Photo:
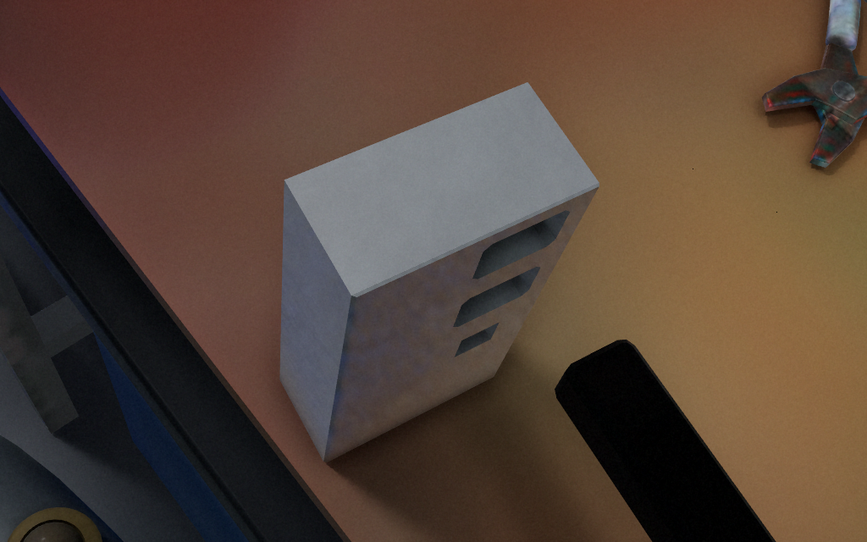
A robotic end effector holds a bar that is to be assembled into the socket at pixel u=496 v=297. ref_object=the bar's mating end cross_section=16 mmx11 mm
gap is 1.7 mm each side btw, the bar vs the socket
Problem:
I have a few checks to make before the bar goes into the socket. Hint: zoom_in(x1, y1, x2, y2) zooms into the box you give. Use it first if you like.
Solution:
zoom_in(230, 22, 750, 542)
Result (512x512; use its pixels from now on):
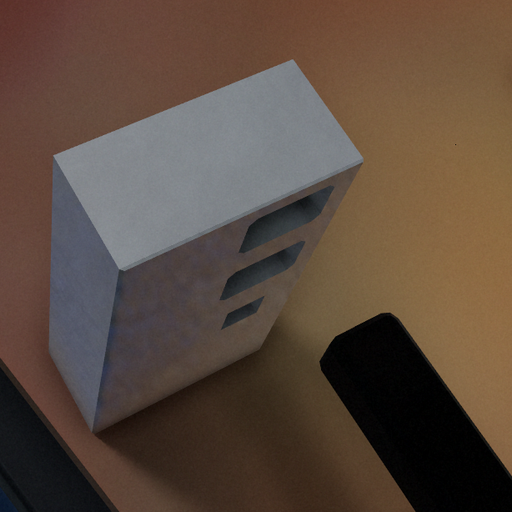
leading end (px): [352, 334]
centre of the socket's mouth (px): [262, 271]
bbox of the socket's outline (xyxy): [218, 237, 307, 303]
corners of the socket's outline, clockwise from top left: [229, 275], [307, 237], [292, 267], [218, 303]
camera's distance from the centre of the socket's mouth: 21.1 cm
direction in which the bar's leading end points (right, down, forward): [-0.50, -0.78, 0.37]
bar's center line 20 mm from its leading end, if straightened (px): [410, 422]
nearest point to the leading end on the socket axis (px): [320, 362]
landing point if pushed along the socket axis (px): [290, 239]

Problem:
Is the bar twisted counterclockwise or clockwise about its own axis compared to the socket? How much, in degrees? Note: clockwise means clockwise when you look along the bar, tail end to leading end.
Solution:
1.7° clockwise

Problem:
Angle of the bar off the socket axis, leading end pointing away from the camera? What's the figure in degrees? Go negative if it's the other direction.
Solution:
3.0

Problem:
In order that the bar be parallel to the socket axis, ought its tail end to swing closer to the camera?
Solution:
no

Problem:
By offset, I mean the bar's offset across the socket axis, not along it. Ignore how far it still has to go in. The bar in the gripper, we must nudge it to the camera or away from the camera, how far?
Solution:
Away from the camera, 8.5 mm.

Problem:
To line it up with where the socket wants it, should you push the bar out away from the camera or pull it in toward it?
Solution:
Push out

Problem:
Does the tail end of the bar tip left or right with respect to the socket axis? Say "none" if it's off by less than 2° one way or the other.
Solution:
none
